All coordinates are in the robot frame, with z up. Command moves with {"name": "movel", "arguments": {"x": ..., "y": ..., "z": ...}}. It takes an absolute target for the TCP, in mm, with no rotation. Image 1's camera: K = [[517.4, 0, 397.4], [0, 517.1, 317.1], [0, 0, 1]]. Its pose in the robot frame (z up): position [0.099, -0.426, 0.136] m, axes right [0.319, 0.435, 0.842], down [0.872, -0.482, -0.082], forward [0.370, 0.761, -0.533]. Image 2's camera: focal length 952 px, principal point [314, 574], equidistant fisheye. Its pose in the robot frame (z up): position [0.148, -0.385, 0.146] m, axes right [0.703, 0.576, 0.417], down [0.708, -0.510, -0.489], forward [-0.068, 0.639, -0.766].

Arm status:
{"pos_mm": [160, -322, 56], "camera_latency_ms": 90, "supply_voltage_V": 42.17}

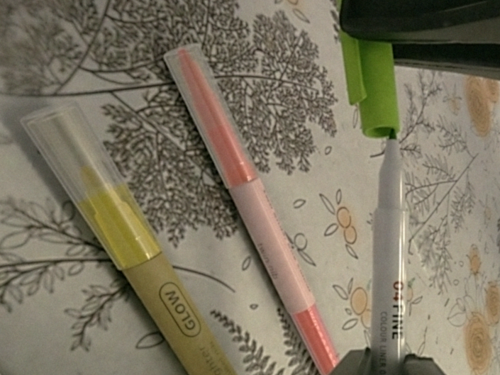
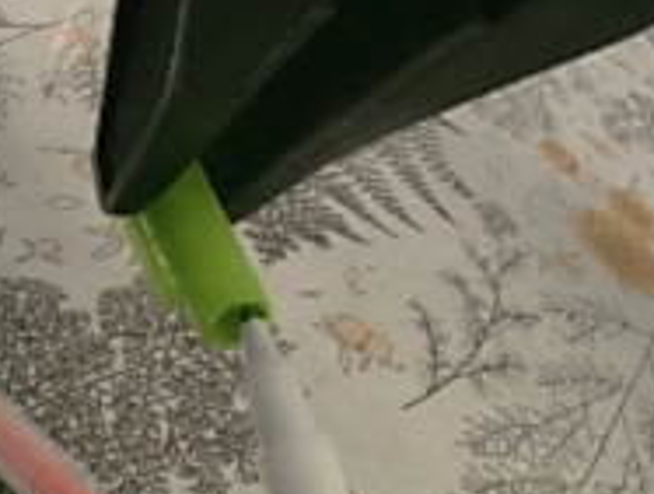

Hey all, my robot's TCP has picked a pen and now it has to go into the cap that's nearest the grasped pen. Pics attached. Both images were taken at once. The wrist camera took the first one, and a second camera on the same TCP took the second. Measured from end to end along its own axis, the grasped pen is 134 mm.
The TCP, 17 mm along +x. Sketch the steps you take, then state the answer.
Now at [160, -322, 56]
Move by [17, 0, 0]
x: 160 + 17 = 177
y: -322 + 0 = -322
z: 56 + 0 = 56
Answer: {"name": "movel", "arguments": {"x": 177, "y": -322, "z": 56}}
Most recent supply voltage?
42.17 V
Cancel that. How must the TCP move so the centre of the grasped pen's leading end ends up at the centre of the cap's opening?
{"name": "movel", "arguments": {"x": 160, "y": -321, "z": 51}}
